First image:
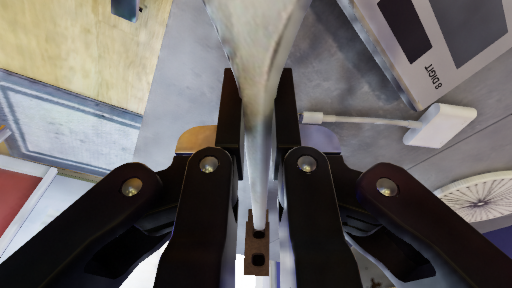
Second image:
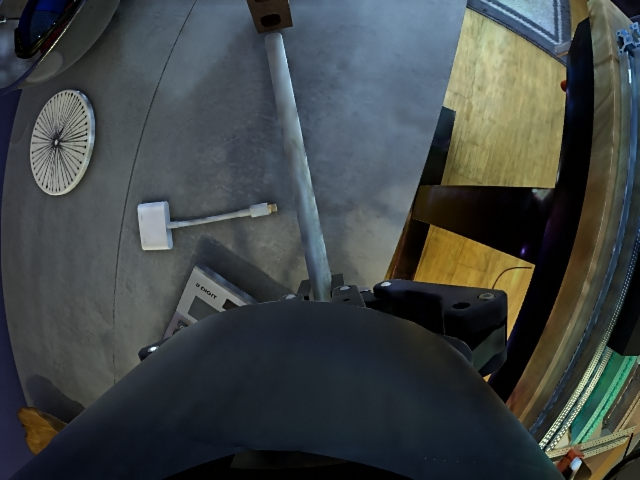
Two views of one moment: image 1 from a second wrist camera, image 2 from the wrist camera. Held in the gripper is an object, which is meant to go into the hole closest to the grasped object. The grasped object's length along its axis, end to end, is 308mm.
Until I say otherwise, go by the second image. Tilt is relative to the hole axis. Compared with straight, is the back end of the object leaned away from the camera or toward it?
Away from the camera

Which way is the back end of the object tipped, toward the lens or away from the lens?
Away from the lens

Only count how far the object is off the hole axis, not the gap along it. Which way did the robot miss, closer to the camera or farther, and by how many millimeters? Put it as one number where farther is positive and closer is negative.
+5.3 mm

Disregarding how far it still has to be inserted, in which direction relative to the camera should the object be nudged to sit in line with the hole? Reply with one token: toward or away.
toward

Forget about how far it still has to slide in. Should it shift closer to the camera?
Yes
